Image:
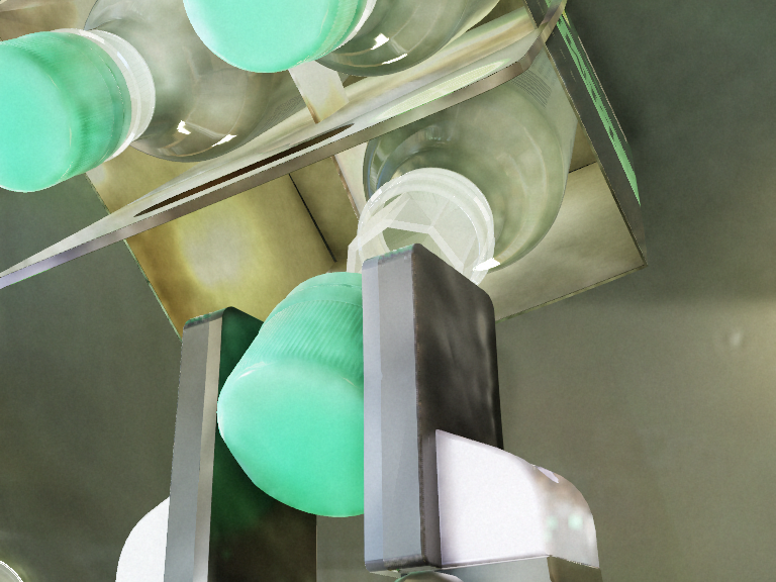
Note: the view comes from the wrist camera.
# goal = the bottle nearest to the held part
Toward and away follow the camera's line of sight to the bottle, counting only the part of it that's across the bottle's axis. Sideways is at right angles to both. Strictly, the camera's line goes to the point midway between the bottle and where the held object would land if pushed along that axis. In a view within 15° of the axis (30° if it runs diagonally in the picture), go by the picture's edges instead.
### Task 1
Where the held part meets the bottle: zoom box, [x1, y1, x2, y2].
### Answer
[150, 140, 510, 500]
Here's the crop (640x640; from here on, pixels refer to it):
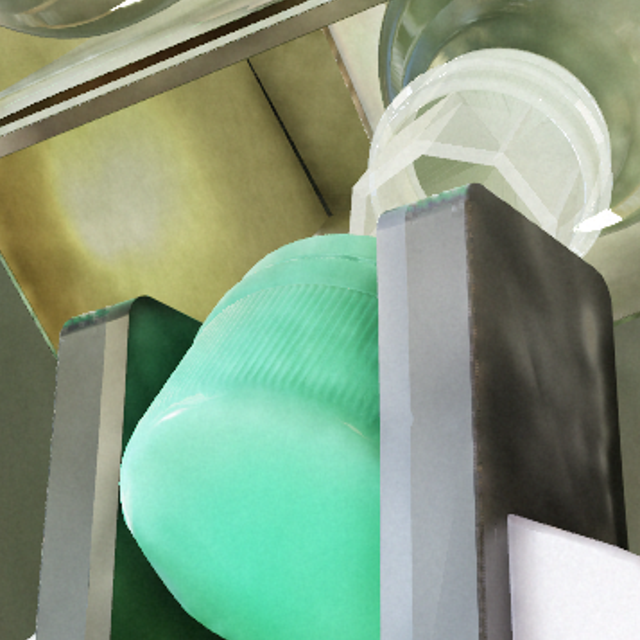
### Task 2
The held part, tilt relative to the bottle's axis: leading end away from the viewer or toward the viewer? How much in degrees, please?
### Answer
12° toward
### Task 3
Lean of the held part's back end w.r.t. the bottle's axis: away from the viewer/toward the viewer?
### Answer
away
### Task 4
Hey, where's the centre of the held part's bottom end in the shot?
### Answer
(375, 370)
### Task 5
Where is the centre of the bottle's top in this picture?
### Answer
(448, 244)
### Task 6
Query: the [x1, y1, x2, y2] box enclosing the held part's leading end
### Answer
[226, 231, 530, 495]
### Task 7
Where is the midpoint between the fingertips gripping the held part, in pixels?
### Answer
(335, 294)
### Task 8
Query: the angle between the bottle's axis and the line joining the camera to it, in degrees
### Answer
24
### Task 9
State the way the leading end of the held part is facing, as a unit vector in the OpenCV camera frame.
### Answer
[0.29, -0.53, 0.80]
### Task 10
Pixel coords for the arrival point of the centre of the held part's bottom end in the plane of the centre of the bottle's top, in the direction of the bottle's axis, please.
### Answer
(448, 245)
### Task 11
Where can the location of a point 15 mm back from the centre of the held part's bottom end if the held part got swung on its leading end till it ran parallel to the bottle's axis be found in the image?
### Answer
(322, 459)
